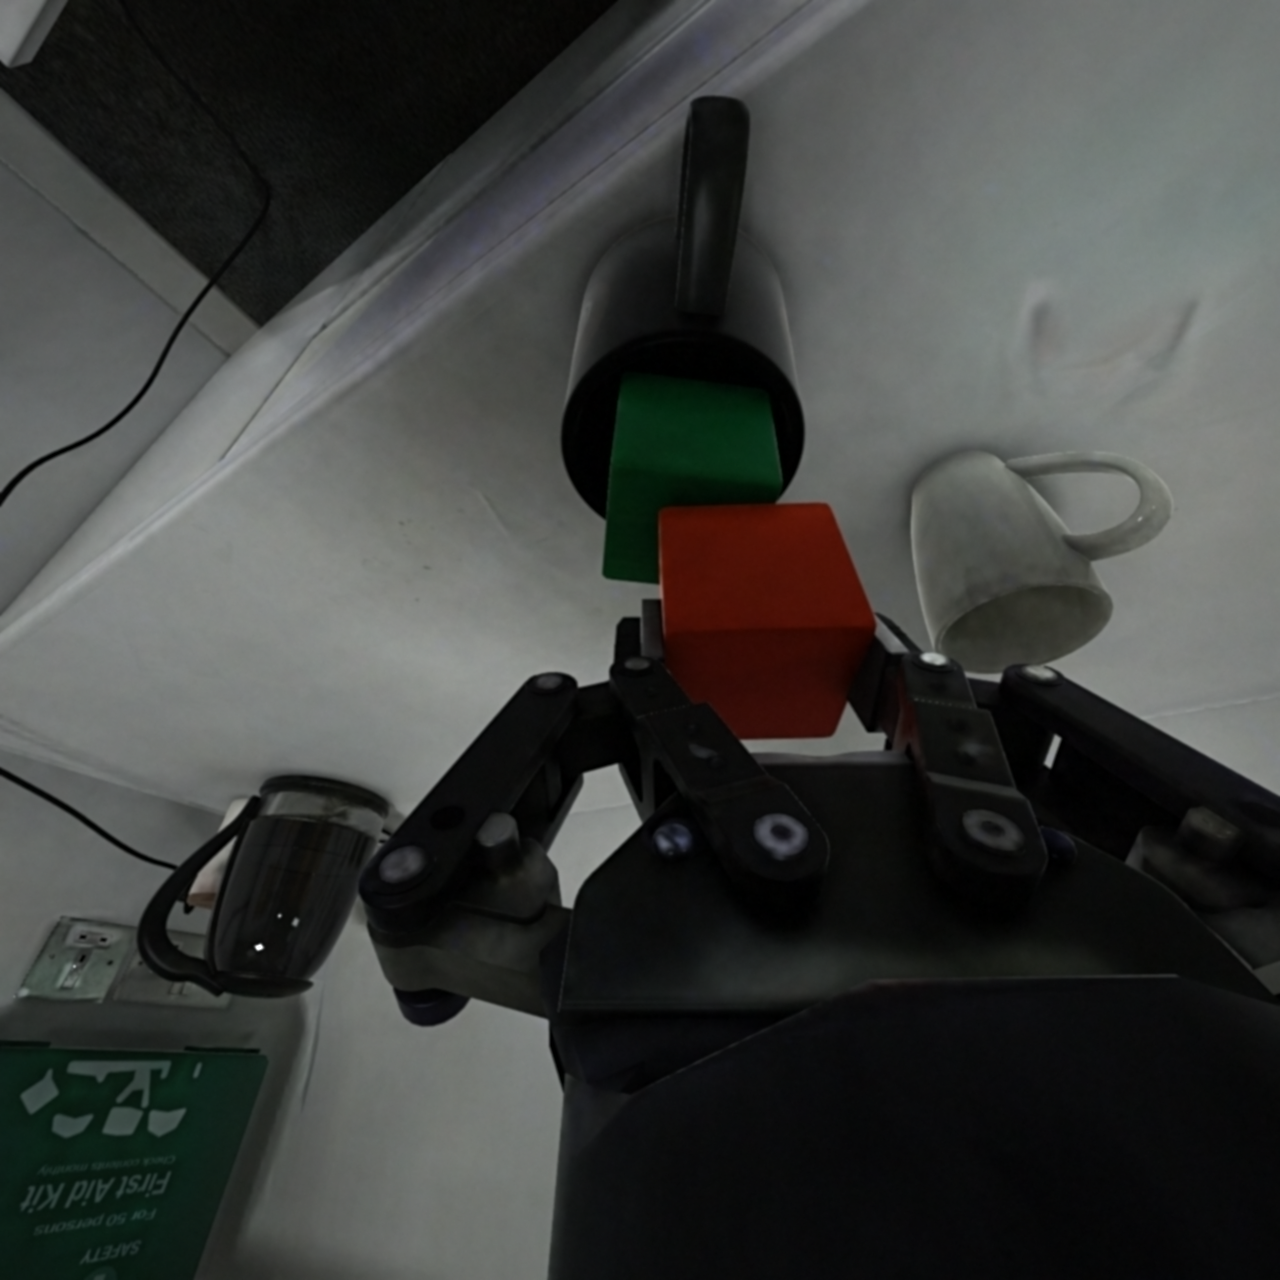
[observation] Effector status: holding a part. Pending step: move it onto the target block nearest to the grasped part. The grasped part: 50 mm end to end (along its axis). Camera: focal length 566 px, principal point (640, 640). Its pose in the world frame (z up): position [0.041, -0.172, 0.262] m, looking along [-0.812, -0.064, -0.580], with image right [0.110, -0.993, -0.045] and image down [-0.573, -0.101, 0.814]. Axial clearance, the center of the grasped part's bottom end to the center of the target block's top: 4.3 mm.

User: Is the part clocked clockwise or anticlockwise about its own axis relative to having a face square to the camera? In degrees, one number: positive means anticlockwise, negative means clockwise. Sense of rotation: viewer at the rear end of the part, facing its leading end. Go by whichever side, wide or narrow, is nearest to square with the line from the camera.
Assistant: -12.7
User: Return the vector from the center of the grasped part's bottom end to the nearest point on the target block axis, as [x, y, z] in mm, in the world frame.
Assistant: [6.1, 18.4, 0.0]
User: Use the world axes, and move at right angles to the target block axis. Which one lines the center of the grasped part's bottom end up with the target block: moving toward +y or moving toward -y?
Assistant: +y
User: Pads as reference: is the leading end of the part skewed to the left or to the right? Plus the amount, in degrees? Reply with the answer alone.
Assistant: 0.6 degrees left
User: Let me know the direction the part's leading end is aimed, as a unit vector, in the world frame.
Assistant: [-0.12, 0.04, -0.99]
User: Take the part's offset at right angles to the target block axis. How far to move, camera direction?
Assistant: 10.3 mm toward the camera.
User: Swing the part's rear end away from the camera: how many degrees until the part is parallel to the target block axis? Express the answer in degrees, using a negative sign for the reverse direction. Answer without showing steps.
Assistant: 6.1
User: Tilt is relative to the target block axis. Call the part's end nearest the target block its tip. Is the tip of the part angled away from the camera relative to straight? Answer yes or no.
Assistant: yes
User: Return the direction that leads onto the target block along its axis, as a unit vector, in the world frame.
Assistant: [0.00, 0.00, -1.00]
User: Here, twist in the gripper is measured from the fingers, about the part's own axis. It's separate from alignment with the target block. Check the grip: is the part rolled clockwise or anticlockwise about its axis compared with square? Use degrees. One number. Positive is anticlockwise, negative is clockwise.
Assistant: 0.5
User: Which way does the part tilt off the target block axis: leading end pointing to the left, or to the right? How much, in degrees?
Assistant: 3.6 degrees left
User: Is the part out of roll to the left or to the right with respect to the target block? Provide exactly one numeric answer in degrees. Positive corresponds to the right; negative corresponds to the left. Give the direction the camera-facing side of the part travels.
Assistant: -8.7
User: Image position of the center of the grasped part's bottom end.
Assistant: (736, 567)
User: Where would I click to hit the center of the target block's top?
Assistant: (683, 537)
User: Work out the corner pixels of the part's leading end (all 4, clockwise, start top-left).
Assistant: (658, 506), (829, 500), (800, 617), (660, 621)
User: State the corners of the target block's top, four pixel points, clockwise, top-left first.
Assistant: (610, 463), (785, 484), (740, 595), (600, 580)
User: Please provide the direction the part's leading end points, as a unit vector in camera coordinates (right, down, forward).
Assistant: [0.00, -0.74, 0.67]
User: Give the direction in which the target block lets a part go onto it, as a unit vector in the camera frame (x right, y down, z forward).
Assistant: [0.05, -0.81, 0.58]
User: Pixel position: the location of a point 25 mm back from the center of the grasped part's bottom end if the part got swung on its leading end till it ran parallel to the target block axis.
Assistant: (741, 629)
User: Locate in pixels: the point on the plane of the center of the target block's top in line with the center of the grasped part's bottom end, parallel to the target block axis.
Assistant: (735, 557)
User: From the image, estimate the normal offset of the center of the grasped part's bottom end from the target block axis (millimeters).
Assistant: 19.4
